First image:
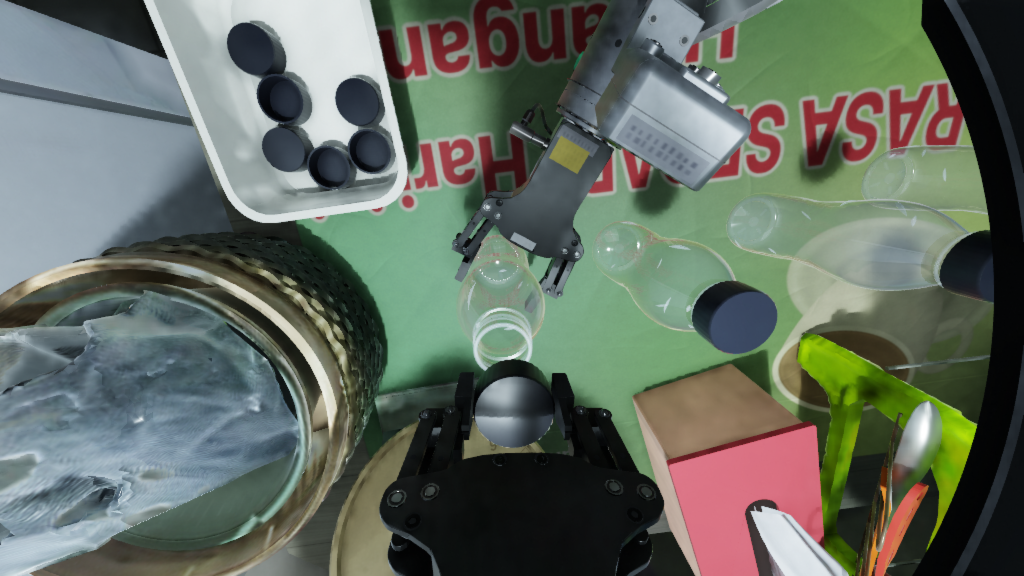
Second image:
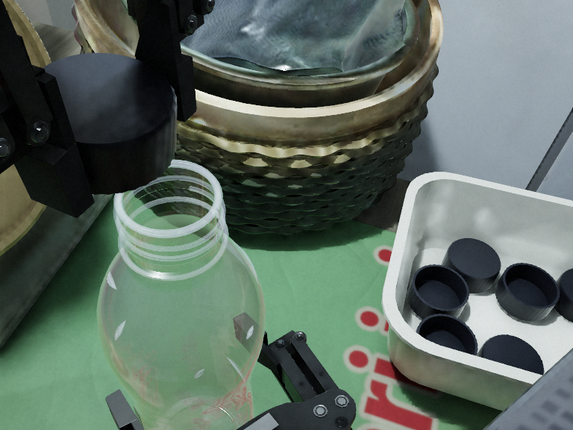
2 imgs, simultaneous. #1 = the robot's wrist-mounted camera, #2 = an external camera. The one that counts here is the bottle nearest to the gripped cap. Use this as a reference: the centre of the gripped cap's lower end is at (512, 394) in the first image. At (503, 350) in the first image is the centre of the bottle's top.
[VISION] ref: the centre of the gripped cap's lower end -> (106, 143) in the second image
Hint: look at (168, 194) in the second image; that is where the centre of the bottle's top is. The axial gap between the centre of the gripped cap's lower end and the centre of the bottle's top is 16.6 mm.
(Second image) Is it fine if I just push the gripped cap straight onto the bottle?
Not yet. Swing the gripped cap's tail end 5° to the left and 4° away from the viewer, pivoting on its leading end. Move the gripped cap 16 mm to the right and 8 mm toward the viewer. Then push it straight on.

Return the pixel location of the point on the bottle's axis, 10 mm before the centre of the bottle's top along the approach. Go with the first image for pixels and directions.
(503, 360)

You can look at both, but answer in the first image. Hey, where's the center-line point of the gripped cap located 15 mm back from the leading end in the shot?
(514, 409)

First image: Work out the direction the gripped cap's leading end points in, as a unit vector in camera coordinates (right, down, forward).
[-0.05, -0.21, 0.98]

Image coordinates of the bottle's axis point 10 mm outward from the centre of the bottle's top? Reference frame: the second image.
(165, 170)

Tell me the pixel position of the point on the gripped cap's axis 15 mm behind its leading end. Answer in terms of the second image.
(101, 102)

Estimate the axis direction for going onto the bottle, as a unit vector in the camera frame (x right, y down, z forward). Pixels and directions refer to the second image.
[-0.07, 0.68, 0.73]

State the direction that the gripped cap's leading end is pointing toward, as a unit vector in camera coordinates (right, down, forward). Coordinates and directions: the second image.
[-0.17, 0.64, 0.75]

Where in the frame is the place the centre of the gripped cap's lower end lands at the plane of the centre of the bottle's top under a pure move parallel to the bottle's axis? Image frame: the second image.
(115, 184)

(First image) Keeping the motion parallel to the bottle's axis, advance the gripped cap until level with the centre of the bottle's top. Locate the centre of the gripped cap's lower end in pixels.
(511, 376)

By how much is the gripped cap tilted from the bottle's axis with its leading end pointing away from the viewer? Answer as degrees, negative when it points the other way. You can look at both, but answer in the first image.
+6

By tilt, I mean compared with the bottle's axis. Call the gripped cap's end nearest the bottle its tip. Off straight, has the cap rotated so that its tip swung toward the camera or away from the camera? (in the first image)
Away from the camera
